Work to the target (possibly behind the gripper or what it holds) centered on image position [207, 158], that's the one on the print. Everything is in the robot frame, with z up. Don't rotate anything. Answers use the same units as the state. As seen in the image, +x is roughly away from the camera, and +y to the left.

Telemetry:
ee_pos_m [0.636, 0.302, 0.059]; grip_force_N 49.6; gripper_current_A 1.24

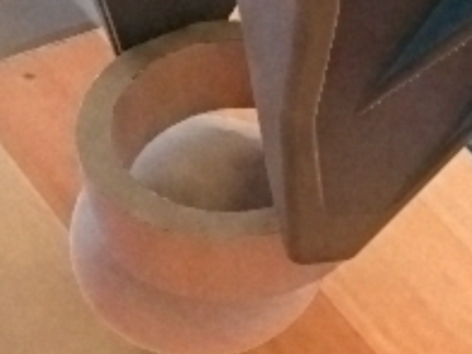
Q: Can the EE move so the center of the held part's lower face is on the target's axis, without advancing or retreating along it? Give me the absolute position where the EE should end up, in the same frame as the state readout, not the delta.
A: [0.644, 0.308, 0.059]
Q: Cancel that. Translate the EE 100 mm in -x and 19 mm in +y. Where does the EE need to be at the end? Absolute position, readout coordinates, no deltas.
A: [0.536, 0.321, 0.059]
